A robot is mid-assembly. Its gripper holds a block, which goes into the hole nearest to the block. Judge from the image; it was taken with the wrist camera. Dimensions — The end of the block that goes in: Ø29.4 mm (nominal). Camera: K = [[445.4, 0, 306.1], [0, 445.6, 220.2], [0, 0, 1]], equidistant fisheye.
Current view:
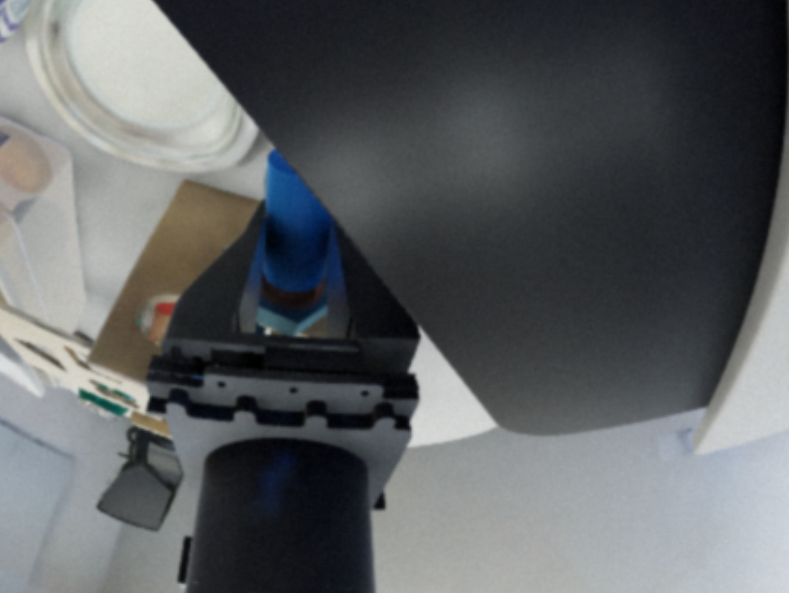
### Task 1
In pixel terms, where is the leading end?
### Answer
(294, 271)
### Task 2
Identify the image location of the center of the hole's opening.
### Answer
(290, 277)
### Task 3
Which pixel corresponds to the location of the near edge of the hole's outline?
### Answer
(280, 302)
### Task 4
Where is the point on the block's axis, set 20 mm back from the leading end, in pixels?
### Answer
(297, 238)
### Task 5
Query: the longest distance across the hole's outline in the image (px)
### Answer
62 px
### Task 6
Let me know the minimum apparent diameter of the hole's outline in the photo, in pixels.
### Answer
52 px
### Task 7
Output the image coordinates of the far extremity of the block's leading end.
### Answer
(302, 253)
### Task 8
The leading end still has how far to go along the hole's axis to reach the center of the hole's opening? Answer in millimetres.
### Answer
8.7 mm
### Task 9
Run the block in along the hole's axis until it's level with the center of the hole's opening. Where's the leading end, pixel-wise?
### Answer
(290, 280)
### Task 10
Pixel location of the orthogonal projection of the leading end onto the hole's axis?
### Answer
(293, 268)
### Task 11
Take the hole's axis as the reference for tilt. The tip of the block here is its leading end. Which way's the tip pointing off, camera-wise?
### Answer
Toward the camera.
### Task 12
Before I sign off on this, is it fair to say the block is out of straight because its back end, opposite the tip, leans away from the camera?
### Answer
Yes
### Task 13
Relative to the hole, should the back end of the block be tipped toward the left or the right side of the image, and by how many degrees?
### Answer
Toward the right side, 13 degrees
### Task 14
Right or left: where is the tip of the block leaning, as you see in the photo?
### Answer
right
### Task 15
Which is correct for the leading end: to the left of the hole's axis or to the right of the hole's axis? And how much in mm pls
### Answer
Right, 0.8 mm
